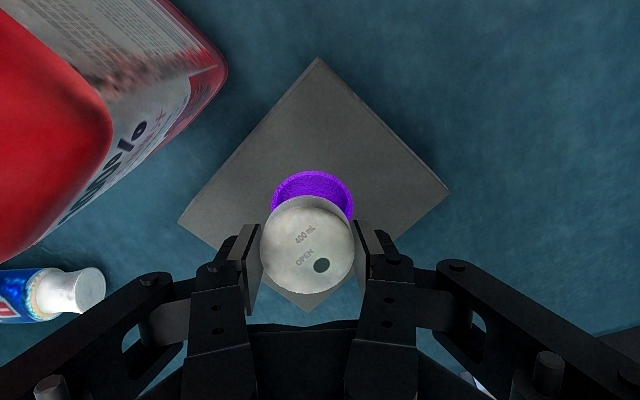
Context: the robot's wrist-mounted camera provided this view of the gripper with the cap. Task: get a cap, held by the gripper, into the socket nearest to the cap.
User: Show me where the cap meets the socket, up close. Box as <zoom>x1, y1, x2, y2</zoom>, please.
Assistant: <zoom>190, 110, 380, 300</zoom>
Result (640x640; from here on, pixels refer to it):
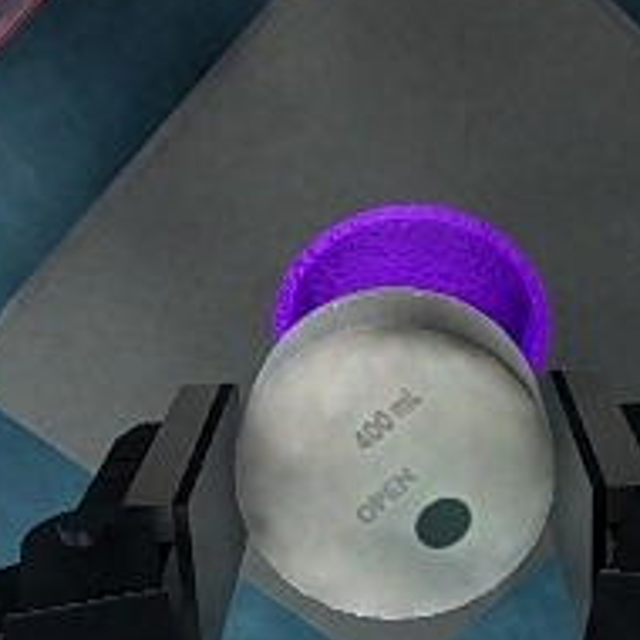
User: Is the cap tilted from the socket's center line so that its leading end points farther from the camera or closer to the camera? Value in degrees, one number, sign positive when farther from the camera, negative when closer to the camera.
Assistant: 10
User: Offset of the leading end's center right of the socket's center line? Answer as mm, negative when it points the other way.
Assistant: -2.3
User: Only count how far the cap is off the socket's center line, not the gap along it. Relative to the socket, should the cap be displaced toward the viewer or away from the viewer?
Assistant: Away from the viewer
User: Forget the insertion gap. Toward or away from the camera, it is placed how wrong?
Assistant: Too much toward the camera
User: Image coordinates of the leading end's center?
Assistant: (396, 426)
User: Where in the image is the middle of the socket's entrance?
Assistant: (411, 333)
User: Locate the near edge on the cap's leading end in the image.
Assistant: (396, 285)
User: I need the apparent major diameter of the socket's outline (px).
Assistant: 247 px
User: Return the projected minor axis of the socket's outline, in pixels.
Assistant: 219 px
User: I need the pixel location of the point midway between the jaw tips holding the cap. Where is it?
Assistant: (395, 462)
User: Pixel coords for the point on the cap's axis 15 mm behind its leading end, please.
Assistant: (395, 472)
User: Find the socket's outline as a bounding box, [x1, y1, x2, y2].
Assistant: [287, 217, 534, 438]
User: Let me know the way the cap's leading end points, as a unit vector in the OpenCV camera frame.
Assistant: [-0.03, -0.28, 0.96]
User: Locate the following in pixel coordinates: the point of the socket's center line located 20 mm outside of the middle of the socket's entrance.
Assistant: (412, 391)
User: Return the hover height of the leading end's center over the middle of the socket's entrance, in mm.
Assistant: 43.0 mm
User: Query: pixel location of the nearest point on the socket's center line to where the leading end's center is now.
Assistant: (412, 472)
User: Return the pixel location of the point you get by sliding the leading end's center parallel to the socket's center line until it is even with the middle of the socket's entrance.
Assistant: (398, 293)
